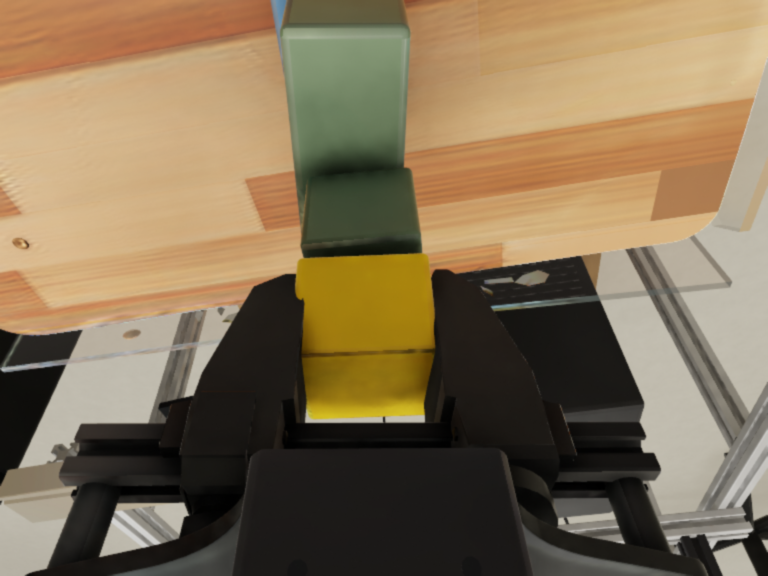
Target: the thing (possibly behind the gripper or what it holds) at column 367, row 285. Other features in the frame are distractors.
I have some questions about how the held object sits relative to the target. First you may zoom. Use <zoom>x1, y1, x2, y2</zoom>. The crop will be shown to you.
<zoom>280, 180, 510, 410</zoom>
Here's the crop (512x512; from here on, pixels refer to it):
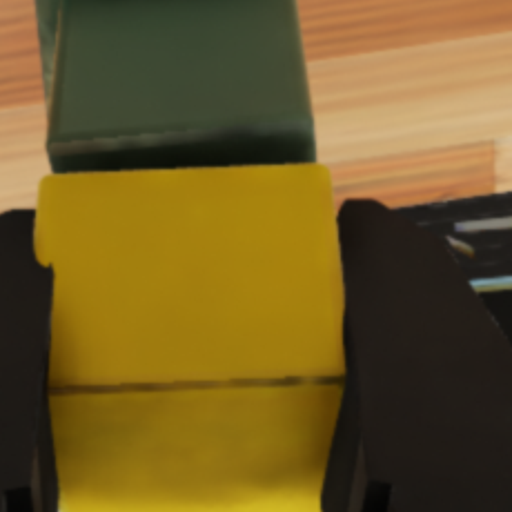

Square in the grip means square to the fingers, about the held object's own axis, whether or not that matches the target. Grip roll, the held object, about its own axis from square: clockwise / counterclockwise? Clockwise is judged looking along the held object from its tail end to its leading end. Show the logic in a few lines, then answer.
Across its leading end, its midline runs from (56, 259) to (327, 248)
Square in the fingers, that would run from (55, 252) to (326, 254)
So it's rolled about 5° counterclockwise
Final answer: Counterclockwise

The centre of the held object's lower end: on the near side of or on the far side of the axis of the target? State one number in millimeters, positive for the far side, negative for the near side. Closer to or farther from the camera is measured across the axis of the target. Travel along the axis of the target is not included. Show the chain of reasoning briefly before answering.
Leading end at (192, 253), target at (194, 234)
Gap along the axis ≈ 3.0 mm
Pushed straight on, it lands at (191, 234)
Its miss has a component of 0.1 px to the far side
Scale that way ≈ 6.36 px/mm
Offset = 0.1 / 6.36 = 0.0 mm
Final answer: 0.0

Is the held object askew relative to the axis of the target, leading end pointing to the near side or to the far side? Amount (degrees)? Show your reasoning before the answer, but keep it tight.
If it were straight, the held object would be seen about 45° from end-on
It's seen about 52° from end-on
Its tail end leans 52 - 45 = 7° to the far side, so its leading end points to the near side
Final answer: Near side, 7°

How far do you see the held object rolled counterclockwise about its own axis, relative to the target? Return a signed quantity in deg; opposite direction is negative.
-4
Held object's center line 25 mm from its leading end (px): (194, 453)
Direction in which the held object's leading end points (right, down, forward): [-0.03, -0.78, 0.63]
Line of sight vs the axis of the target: 44°
